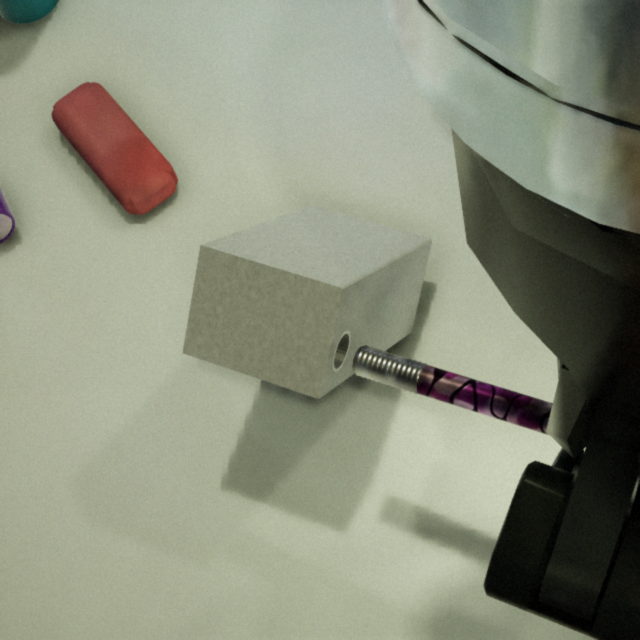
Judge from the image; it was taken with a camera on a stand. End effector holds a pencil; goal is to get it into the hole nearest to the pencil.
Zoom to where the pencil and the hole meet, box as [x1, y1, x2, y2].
[290, 250, 460, 420]
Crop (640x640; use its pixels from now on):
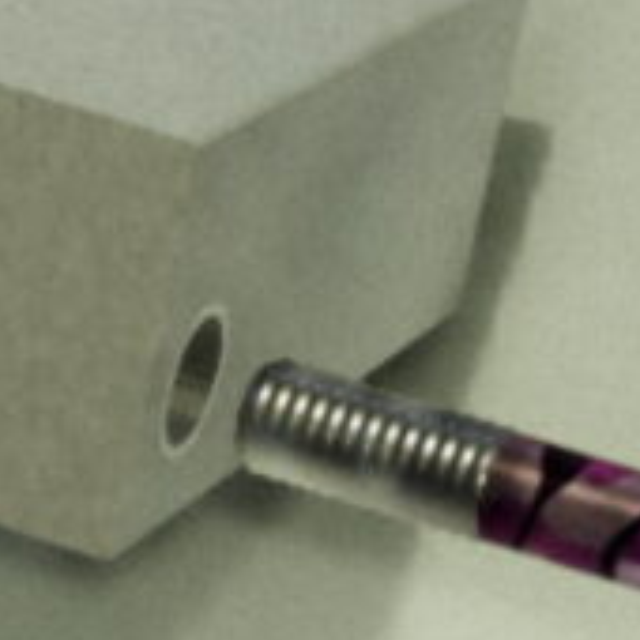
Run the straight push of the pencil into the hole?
Not yet. Swing the pencil's back end 5° farther from the camera, pivoting on its leading end. Move the pencil 0.7 mm up in the image and 5.0 mm farther from the camera. Then slide it straight in.
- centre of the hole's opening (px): (194, 381)
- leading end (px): (257, 411)
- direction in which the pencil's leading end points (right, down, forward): [-0.88, -0.27, 0.39]
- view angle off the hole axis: 73°
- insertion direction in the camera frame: [-0.91, -0.28, 0.31]
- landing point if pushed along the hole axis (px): (171, 384)
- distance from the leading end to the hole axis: 5.1 mm
